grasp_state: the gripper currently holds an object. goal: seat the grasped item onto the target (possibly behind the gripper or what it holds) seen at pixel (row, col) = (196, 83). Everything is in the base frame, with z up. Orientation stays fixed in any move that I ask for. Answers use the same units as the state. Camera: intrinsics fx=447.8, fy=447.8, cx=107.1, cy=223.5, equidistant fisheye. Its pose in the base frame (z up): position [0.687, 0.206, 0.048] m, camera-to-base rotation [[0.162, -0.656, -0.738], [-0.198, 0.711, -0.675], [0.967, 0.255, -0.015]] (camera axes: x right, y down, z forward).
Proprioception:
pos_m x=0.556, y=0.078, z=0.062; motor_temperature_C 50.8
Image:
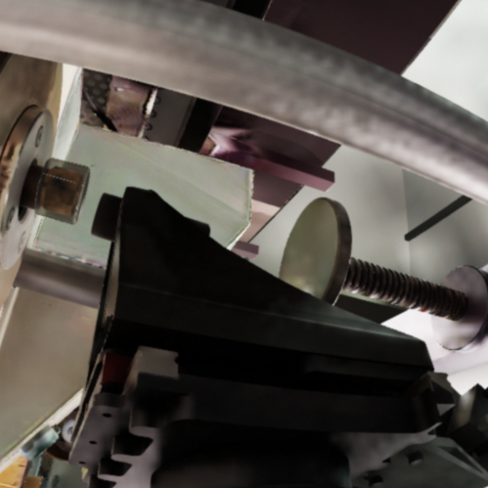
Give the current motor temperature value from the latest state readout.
50.8 C
